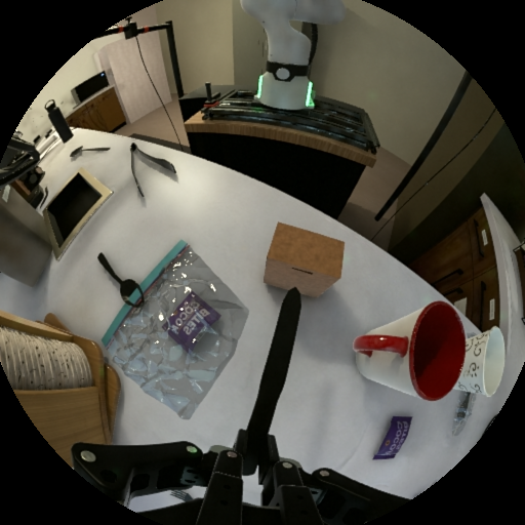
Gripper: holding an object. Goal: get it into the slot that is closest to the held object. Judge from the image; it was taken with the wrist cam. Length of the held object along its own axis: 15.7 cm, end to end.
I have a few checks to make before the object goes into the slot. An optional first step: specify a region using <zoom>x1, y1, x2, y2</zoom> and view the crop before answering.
<zoom>250, 230, 370, 350</zoom>
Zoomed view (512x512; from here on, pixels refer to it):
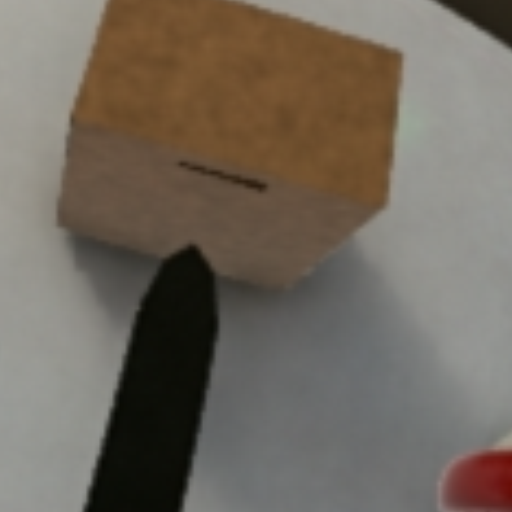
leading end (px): [194, 243]
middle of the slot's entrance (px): [221, 176]
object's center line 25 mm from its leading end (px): [167, 363]
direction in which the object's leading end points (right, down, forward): [0.27, -0.81, 0.53]
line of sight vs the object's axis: 63 degrees
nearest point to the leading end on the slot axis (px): [202, 257]
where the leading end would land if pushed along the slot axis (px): [214, 160]
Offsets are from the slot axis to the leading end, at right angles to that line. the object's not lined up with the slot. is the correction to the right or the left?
to the right
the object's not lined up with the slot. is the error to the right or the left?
to the left
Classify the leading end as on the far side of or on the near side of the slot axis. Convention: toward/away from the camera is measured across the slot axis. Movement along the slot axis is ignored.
near side
